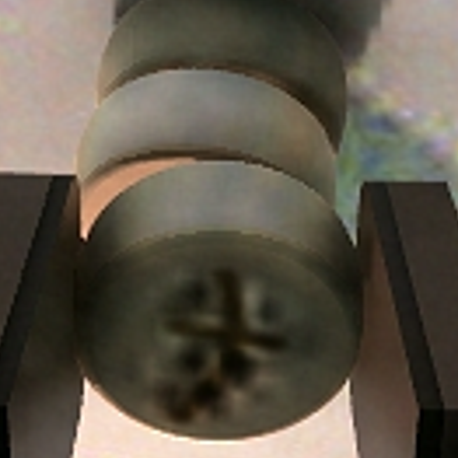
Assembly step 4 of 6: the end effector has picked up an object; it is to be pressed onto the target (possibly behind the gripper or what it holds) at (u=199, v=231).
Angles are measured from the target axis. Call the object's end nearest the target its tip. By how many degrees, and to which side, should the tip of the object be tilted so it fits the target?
3.8° to the right

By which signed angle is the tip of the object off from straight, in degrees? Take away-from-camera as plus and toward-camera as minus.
+17.3°

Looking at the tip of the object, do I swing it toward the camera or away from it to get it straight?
Toward

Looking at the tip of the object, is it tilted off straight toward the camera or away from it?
Away

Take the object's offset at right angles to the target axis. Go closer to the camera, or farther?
Farther.

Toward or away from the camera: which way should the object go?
Away from the camera

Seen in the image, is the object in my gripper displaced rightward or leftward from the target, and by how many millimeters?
Rightward, 2.1 mm
